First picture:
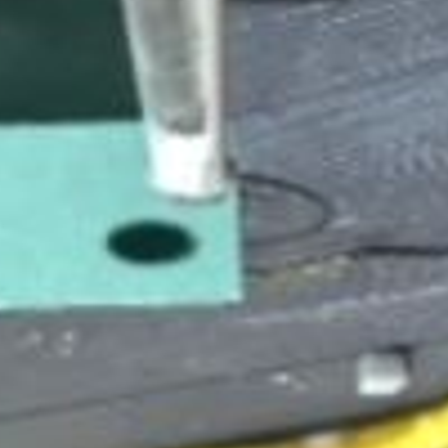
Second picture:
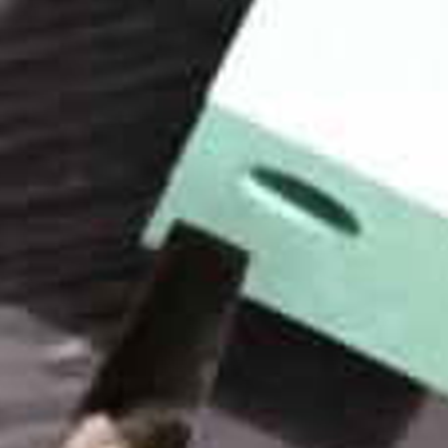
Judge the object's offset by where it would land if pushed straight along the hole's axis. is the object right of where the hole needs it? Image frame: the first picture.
yes

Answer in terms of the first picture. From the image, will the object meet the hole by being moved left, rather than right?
Yes

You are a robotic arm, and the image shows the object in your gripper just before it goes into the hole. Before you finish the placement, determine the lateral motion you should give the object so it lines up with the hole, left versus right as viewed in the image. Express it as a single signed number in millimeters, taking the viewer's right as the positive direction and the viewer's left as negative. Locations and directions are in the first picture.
-4.2 mm

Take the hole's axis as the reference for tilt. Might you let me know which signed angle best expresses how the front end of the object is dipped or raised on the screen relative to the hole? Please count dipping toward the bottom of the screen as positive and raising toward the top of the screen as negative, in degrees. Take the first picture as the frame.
+6°

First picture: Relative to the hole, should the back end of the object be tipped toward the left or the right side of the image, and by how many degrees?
Toward the right side, 3 degrees

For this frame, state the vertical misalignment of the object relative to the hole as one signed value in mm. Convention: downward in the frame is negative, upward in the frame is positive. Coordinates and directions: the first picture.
+4.2 mm

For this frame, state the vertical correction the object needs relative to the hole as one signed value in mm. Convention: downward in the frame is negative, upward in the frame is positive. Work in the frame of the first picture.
-4.2 mm

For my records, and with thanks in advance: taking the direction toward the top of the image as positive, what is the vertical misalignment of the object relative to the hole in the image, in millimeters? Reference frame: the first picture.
+4.2 mm
